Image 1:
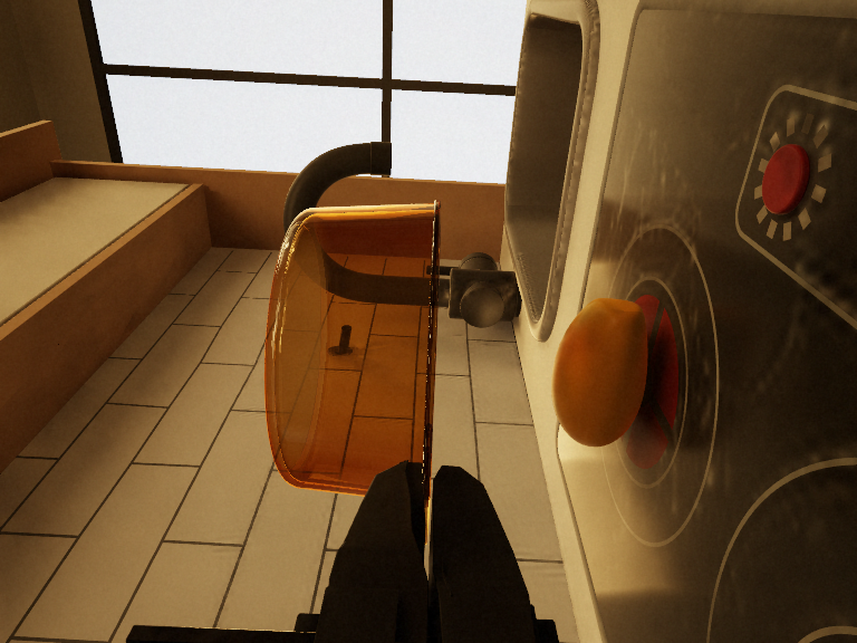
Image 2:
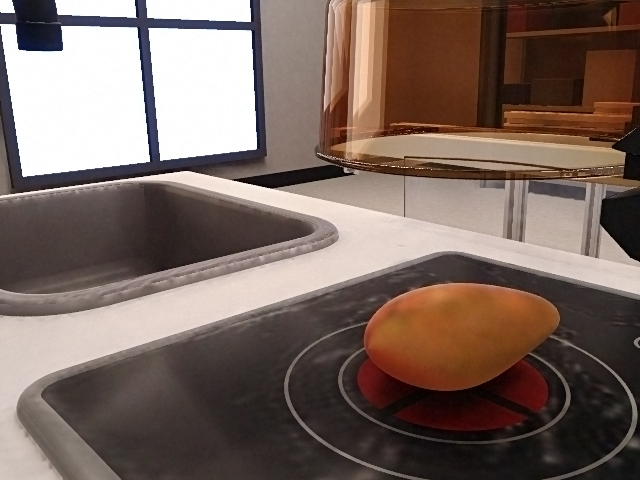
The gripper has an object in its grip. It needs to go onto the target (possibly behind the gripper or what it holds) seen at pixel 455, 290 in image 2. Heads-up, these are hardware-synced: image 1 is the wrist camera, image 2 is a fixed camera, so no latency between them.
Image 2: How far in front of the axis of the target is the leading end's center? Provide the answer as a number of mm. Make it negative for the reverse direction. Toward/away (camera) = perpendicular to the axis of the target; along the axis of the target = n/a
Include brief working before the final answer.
Image 2: leading end at (483, 150), target at (455, 290)
Image 1: leading end at (433, 351), target at (554, 377)
Let g be the gap along the axis, d the offset away from image 2's camera, and s the offset to the right in image 2
s ≈ 5.5 mm
In image 2 it looks 35.6 mm out along the axis: 0.94 g + 0.34 d - 0.01 s = 35.6
In image 1 it looks -5.6 mm across the axis (down is positive): -1.0 d - 0.04 s = -5.6
Solving: g = 36.0 mm, d = 5.4 mm
Answer: -5.4
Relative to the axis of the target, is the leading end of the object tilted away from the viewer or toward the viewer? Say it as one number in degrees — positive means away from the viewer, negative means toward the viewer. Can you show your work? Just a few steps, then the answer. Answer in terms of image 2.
If it were straight, the object would be seen about 83° from end-on
It's seen about 82° from end-on
Its back end leans 83 - 82 = 1° toward the viewer, so its leading end points away from the viewer
Answer: 1
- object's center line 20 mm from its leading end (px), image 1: (363, 348)
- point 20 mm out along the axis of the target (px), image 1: (486, 374)
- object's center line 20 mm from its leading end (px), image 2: (487, 67)
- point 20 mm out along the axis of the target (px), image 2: (457, 215)
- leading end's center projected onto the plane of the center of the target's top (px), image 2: (476, 285)
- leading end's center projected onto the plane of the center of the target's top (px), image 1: (559, 358)
